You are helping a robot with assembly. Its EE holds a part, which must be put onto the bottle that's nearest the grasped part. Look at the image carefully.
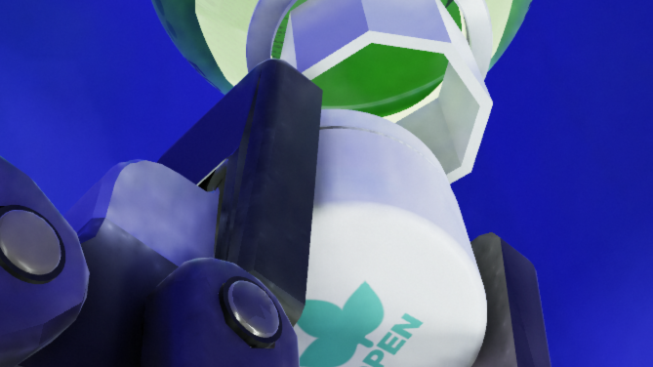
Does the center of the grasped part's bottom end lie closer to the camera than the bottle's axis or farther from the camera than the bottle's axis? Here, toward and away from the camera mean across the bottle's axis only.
farther
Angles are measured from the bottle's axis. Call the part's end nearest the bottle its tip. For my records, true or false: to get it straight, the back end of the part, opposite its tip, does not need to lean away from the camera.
False
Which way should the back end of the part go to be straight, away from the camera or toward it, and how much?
Away from the camera, 3 degrees.
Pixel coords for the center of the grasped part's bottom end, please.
(327, 221)
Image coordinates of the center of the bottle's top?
(387, 124)
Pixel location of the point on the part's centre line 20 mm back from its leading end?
(342, 326)
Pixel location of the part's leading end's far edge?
(348, 322)
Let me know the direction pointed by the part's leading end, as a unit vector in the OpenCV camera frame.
[-0.03, -0.46, 0.89]
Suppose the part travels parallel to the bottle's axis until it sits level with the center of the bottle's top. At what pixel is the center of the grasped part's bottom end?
(324, 199)
